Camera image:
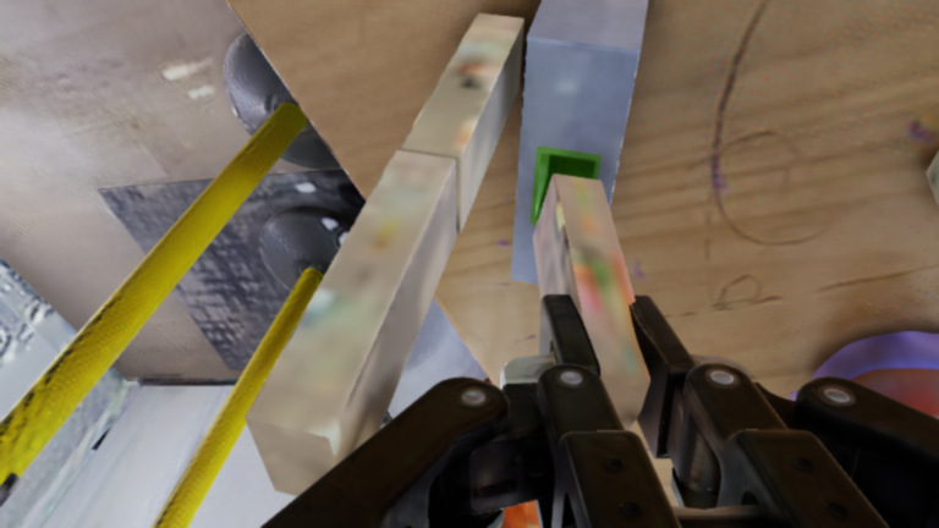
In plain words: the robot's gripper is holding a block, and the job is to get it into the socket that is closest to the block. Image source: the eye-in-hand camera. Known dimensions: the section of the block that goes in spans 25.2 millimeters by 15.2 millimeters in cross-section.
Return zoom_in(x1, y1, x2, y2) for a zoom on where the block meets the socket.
zoom_in(420, 90, 750, 420)
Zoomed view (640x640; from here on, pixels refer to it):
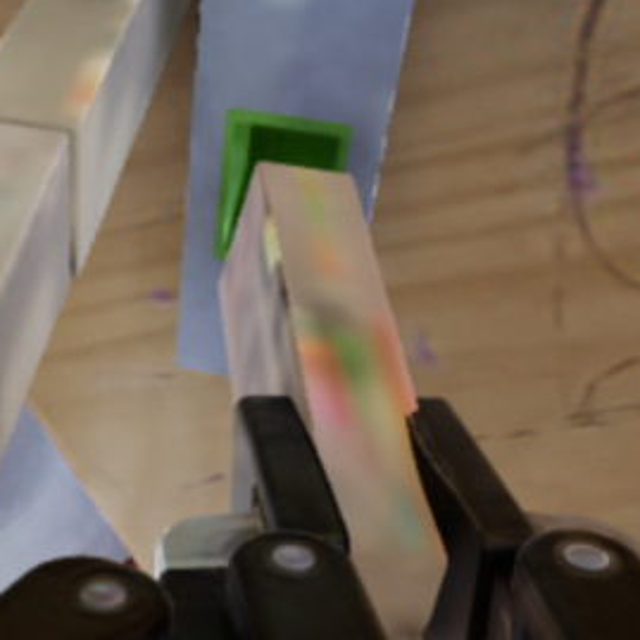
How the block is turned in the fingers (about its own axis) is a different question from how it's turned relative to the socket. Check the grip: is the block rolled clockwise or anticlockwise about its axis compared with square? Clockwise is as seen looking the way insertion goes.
Clockwise
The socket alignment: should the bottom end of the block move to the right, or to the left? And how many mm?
Left, 2 mm
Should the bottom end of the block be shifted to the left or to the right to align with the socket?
Left
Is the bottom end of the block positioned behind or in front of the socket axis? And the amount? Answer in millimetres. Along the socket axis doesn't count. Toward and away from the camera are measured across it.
Behind, 1 mm
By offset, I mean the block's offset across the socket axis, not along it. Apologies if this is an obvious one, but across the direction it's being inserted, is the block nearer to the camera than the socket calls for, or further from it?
further
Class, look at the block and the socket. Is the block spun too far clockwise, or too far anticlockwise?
clockwise
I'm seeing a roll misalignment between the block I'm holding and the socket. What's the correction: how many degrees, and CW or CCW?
9.6° CCW
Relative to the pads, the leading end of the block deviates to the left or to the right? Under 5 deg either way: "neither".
neither
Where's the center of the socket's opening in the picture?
(278, 196)
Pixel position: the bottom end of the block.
(282, 231)
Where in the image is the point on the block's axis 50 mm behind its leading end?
(326, 466)
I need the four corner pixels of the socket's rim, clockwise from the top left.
(234, 120), (340, 136), (319, 265), (222, 249)
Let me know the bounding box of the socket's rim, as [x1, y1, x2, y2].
[222, 120, 340, 265]
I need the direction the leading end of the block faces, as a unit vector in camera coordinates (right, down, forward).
[0.00, -0.66, 0.75]
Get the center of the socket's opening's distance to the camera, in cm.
21.4 cm
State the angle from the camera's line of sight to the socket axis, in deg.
38.4 deg
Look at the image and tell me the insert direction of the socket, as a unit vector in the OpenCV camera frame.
[0.24, -0.68, 0.69]
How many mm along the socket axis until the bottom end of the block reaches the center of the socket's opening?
7 mm
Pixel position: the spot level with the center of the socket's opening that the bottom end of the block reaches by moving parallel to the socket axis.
(289, 203)
